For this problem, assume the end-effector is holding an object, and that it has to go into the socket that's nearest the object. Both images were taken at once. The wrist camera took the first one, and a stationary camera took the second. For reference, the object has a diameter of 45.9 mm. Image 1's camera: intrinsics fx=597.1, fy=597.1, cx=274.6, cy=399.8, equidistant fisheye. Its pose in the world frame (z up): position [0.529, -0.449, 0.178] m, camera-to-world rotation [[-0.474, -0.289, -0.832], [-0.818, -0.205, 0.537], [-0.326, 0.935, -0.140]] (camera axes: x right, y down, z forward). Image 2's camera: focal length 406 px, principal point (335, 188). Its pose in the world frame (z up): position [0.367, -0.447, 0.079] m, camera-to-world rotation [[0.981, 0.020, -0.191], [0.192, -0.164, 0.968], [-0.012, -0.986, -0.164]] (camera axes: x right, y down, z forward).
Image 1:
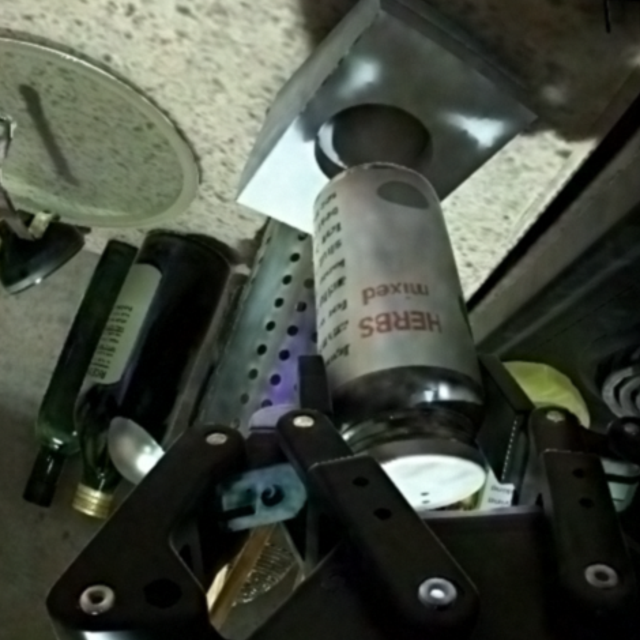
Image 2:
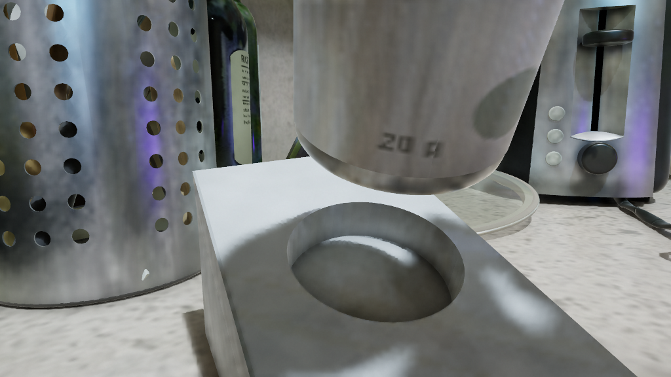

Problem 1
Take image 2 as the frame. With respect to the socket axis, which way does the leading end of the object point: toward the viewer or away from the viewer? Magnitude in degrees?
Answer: away, 5.4°

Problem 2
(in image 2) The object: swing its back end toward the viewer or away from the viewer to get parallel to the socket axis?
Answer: away

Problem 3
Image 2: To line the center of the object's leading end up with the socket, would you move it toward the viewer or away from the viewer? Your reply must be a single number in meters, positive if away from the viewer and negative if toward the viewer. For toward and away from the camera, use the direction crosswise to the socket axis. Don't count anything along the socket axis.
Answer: -0.0001
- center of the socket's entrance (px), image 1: (373, 151)
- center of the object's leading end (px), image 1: (375, 207)
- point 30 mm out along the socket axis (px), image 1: (375, 202)
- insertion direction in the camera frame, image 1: [0.09, -0.88, 0.46]
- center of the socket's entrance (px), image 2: (375, 251)
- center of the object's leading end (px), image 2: (395, 140)
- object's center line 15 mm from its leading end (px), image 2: (407, 76)
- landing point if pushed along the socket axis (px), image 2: (375, 251)
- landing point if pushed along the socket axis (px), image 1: (373, 151)
